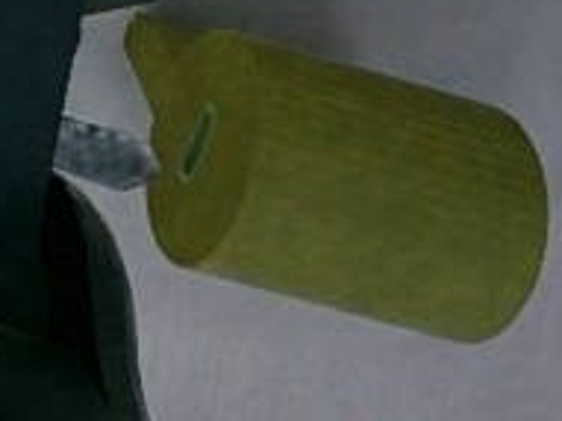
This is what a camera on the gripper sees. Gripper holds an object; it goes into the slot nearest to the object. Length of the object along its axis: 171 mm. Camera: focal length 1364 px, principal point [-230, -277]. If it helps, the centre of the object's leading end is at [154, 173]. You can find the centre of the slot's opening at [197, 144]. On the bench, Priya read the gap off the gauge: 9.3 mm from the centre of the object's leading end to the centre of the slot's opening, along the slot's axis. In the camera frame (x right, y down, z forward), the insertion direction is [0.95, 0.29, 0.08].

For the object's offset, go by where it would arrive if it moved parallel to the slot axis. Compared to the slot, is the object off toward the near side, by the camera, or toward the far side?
Toward the near side, 6.7 mm.
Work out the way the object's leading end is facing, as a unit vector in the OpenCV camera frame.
[0.88, 0.37, 0.29]
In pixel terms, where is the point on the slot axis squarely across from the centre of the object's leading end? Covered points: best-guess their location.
[145, 129]
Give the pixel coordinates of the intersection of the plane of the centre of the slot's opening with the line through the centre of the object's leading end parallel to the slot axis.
[208, 188]
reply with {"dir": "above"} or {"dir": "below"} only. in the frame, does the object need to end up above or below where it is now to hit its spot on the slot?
{"dir": "above"}
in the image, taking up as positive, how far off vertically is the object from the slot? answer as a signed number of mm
-6.3 mm
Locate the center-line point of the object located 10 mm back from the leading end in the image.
[103, 156]
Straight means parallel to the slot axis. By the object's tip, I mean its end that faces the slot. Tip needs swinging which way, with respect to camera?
Toward the camera.
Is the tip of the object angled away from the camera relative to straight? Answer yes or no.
yes
